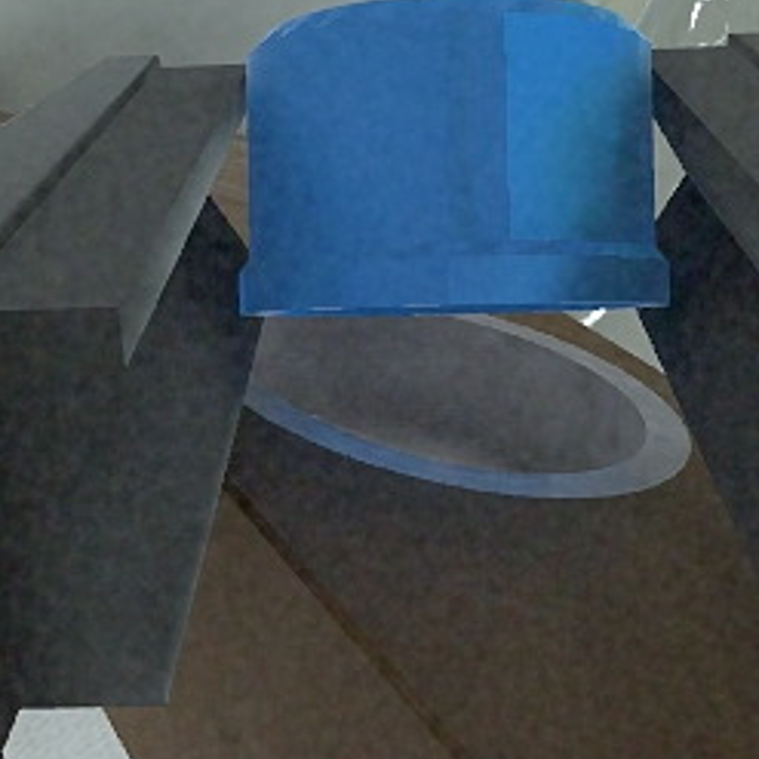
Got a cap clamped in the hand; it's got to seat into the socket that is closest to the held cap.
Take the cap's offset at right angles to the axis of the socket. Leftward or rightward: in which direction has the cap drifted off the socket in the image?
Leftward
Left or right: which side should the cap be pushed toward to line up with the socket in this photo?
right
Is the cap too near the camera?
Yes
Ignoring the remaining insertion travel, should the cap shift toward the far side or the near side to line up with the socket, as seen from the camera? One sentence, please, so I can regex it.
It should shift toward the far side.
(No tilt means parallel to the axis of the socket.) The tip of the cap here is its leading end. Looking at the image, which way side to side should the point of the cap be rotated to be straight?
Left
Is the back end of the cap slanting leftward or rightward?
It slants leftward.
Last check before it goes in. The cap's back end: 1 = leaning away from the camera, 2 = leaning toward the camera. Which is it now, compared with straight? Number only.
1
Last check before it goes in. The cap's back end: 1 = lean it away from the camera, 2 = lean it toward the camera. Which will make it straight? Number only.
2
